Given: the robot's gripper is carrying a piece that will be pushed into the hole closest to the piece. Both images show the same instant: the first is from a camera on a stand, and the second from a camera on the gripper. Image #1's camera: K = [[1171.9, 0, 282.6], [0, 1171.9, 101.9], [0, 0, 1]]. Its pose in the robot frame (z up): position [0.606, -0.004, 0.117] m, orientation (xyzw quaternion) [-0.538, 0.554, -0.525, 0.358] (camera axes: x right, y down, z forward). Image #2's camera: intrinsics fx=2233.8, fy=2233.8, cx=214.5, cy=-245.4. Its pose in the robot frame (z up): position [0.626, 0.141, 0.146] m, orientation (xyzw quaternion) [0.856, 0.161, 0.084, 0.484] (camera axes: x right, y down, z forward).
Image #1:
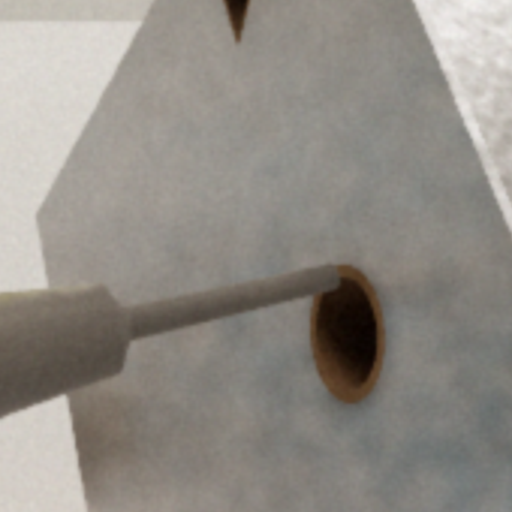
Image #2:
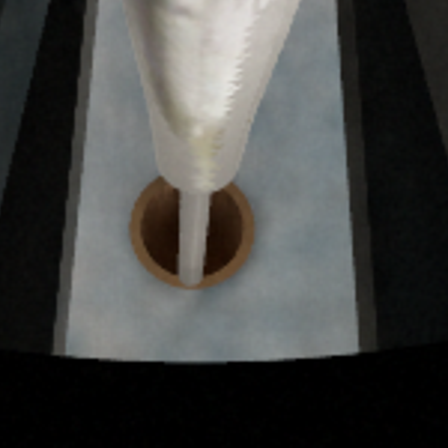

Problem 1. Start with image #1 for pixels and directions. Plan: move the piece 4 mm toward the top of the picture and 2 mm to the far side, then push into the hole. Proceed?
Not yet. That move goes the wrong way. Swing the piece's back end 10° toward the top of the picture and 5° to the near side, pivoting on its leading end. Shift the piece 4 mm toward the bottom of the picture and 2 mm to the far side. Then push it straight in.
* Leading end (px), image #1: (333, 276)
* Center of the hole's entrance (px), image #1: (345, 333)
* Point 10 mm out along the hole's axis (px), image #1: (231, 339)
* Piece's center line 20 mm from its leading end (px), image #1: (78, 334)
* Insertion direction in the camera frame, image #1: [0.86, 0.05, 0.50]
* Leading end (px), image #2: (190, 274)
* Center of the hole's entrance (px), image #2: (192, 227)
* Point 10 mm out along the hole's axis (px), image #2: (194, 185)
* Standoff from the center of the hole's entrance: 2 mm
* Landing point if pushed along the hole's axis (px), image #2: (189, 283)
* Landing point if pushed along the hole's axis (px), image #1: (357, 275)
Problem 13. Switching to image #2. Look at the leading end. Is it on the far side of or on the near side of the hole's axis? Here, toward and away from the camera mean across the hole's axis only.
Near side
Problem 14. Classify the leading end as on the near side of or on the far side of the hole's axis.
Near side
